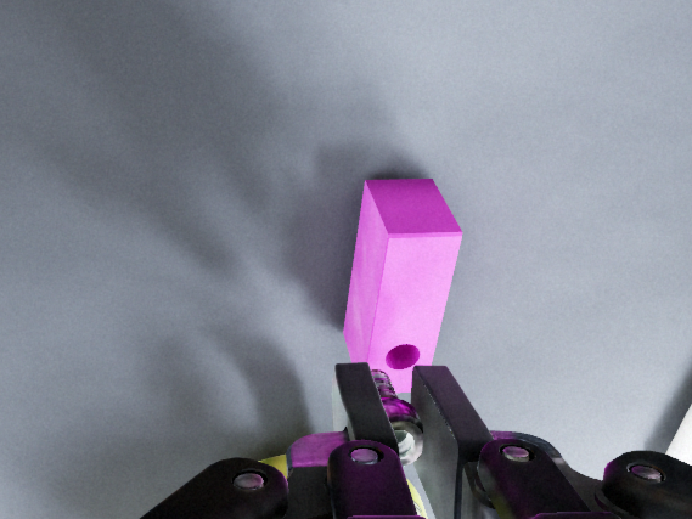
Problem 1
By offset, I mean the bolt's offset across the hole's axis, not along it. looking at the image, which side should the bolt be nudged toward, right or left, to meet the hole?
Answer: right
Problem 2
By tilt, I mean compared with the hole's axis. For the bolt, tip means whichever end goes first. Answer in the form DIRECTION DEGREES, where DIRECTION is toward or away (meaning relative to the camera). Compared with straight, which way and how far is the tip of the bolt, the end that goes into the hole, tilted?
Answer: away 17
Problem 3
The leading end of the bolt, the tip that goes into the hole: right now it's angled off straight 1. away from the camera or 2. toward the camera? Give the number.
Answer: 1
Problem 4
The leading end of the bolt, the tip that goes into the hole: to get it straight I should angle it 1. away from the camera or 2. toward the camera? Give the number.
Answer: 2
